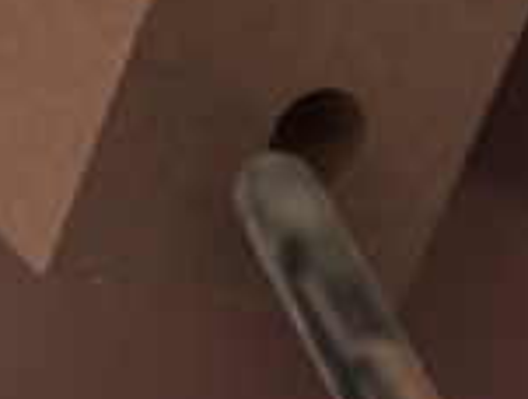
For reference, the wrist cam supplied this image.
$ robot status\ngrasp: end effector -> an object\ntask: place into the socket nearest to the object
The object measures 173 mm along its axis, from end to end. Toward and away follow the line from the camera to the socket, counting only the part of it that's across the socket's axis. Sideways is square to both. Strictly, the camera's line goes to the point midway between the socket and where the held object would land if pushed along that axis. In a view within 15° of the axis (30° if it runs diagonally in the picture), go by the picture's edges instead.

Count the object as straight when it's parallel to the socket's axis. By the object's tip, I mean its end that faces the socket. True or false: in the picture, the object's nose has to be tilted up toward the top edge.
False

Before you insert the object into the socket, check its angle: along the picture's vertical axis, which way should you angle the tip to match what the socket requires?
Down

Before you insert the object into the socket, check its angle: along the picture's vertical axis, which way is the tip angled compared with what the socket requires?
Up

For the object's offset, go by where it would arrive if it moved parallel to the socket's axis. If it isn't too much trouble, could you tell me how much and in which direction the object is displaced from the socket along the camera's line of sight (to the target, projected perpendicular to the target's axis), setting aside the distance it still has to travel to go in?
10.1 mm toward the camera

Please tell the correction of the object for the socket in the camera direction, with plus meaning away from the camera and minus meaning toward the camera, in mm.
+10.1 mm
